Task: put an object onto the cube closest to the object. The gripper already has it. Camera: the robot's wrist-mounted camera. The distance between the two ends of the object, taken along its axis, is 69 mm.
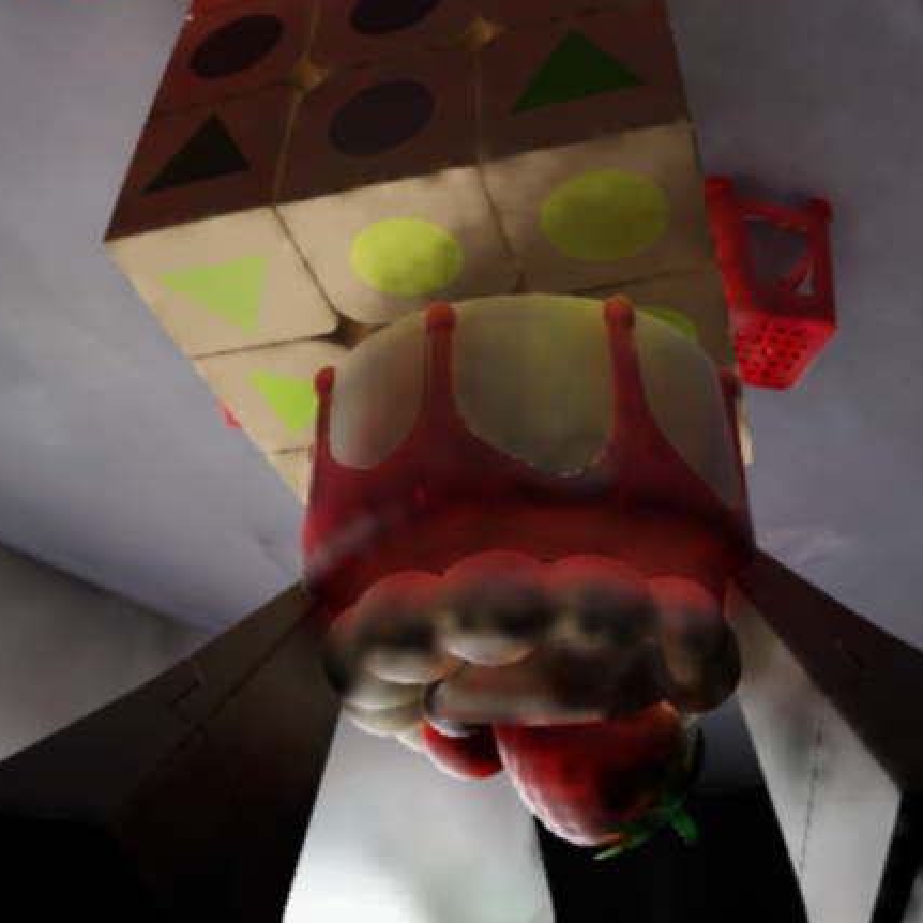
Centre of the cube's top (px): (465, 374)
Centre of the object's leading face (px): (520, 418)
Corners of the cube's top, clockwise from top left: (95, 244), (699, 116), (755, 467), (322, 530)
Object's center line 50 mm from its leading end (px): (530, 723)
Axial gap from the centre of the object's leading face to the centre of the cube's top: 9.3 mm
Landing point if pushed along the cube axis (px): (519, 372)
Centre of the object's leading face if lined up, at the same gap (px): (464, 421)
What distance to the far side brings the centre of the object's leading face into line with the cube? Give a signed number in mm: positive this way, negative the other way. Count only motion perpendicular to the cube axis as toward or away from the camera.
0.7
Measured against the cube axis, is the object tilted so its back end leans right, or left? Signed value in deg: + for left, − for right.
-1
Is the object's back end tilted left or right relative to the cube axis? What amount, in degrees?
Right, 1°
